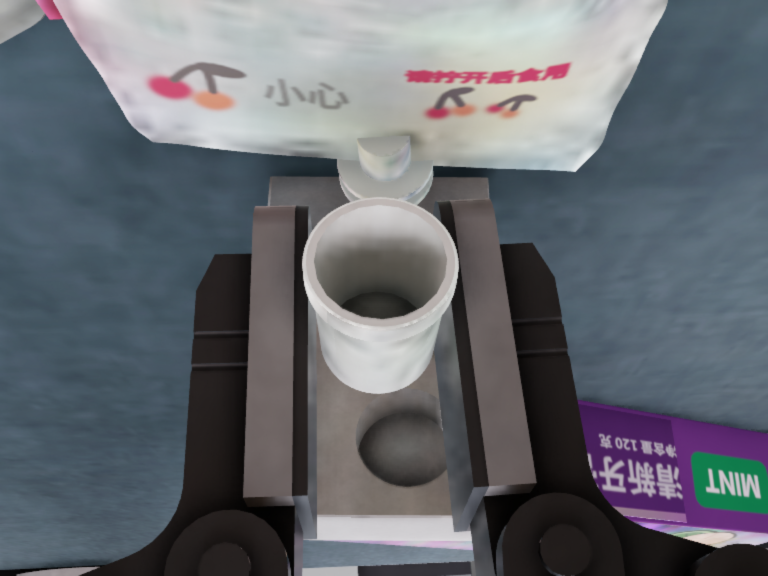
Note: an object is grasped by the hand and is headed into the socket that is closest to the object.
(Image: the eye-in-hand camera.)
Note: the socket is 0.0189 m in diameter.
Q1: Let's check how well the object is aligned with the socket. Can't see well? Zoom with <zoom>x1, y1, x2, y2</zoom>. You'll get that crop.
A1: <zoom>160, 116, 620, 576</zoom>
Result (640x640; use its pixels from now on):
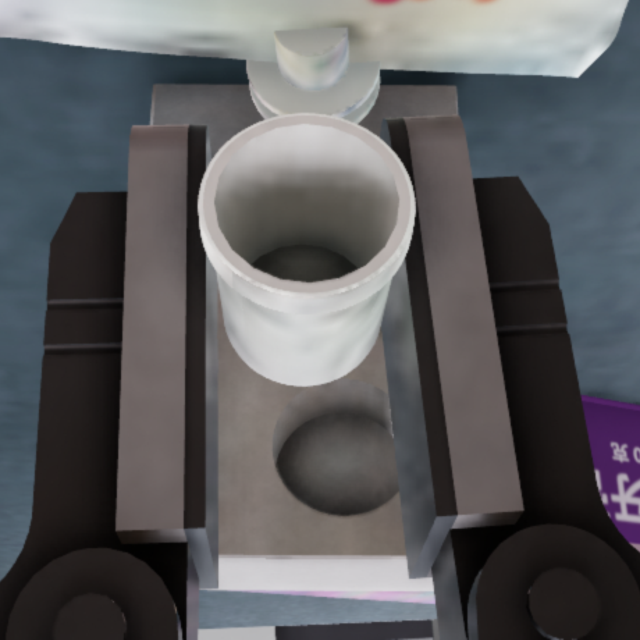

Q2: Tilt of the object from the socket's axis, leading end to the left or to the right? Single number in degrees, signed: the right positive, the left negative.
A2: -1

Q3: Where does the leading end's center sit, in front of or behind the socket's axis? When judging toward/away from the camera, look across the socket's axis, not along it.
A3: in front

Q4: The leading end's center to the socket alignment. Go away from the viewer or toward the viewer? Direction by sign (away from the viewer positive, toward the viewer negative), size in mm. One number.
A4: 5.2

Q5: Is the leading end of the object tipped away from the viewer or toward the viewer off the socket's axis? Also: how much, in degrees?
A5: toward, 1 degree
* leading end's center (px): (302, 320)
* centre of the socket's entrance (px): (343, 445)
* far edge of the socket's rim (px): (345, 378)
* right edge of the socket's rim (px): (414, 447)
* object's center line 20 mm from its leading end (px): (306, 211)
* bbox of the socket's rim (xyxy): [272, 378, 414, 515]
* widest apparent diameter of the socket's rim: 143 px
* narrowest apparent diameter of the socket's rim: 136 px
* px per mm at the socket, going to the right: 7.5
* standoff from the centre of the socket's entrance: 50.8 mm
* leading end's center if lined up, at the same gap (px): (355, 272)
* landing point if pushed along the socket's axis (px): (304, 482)
